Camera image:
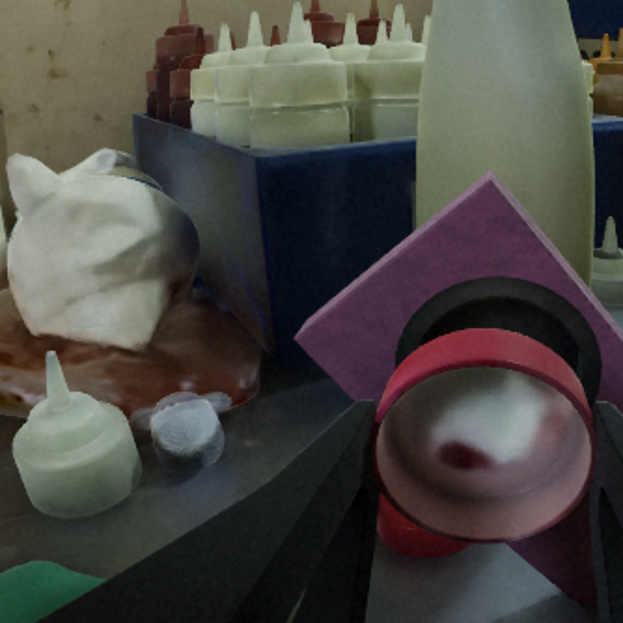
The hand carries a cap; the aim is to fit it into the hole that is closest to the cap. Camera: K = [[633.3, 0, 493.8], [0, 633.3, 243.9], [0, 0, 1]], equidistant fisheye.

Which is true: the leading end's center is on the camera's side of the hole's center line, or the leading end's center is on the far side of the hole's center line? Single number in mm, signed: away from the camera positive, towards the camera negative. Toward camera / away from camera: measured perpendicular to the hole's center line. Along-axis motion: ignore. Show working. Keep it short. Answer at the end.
Leading end at (484, 416), hole at (498, 374)
Gap along the axis ≈ 33.0 mm
Pushed straight in, it lands at (490, 339)
Its miss has a component of 34.0 px towards the camera
Scale that way ≈ 3.78 px/mm
Offset = 34.0 / 3.78 = 9.0 mm
=> -9.0
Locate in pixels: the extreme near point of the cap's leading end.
(489, 325)
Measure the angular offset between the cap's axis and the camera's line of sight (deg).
32
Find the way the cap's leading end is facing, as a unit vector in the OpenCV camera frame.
[0.00, -0.28, 0.96]
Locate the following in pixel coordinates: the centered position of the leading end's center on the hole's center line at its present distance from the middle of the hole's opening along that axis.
(494, 456)
